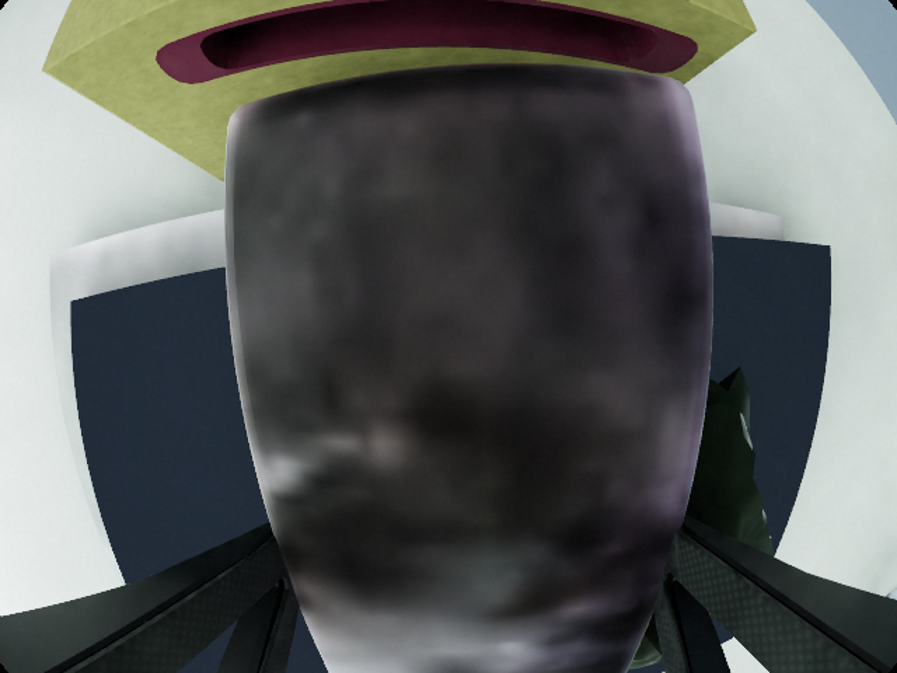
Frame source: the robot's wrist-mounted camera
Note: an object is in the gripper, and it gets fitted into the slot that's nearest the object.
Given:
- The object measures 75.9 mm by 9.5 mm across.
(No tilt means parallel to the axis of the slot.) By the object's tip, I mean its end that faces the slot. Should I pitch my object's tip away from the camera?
Yes.

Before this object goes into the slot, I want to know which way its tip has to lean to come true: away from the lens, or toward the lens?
Away from the lens

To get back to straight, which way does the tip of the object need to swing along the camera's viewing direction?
Away from the camera

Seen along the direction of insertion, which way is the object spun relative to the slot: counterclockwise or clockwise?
It's spun counterclockwise.

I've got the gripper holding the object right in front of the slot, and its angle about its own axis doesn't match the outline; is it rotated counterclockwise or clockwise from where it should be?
It's rotated 9° counterclockwise from where it should be.

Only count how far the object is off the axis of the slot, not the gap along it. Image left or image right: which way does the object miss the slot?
Image right

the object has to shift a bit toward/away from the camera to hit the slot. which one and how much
toward, 1.8 mm

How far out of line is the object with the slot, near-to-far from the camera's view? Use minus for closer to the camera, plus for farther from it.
+1.8 mm
